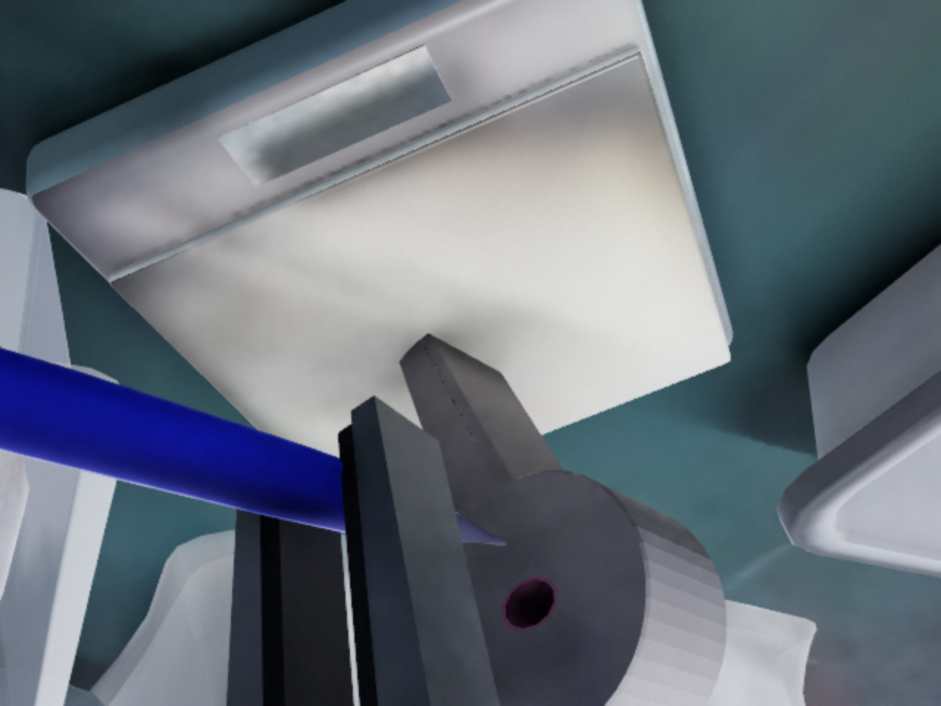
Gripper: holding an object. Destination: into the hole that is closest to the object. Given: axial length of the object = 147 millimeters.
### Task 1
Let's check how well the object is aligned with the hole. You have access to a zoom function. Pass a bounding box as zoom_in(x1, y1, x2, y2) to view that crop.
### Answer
zoom_in(370, 410, 640, 680)
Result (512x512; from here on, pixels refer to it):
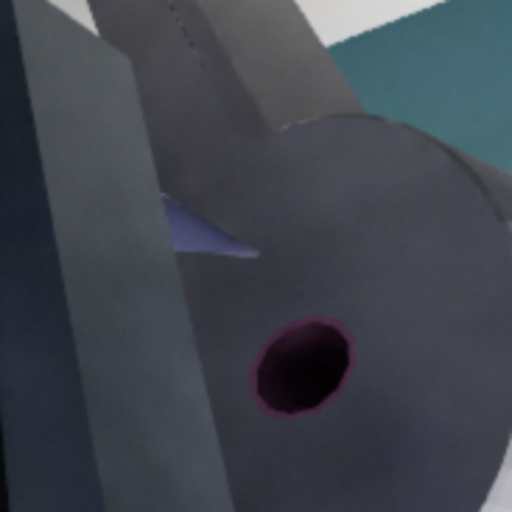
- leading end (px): (256, 254)
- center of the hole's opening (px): (302, 367)
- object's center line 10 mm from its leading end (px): (193, 236)
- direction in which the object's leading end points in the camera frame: [0.54, 0.28, 0.79]
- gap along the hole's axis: 12 mm
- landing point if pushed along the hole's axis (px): (342, 286)
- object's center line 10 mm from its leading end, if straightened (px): (180, 225)
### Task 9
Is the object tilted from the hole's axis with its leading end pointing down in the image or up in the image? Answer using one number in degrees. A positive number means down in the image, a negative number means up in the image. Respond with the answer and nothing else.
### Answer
-3
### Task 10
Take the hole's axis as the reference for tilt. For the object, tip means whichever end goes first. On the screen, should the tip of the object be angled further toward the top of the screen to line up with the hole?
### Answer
No
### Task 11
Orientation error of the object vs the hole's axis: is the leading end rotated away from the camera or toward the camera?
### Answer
away
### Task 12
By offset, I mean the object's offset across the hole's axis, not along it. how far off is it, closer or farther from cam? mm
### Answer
closer, 2 mm
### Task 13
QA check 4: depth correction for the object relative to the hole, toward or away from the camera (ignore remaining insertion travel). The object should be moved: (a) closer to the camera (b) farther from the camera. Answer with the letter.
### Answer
b
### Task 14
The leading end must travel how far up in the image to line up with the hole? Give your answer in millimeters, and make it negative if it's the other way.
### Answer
-8
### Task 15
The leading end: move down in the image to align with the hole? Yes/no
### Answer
yes
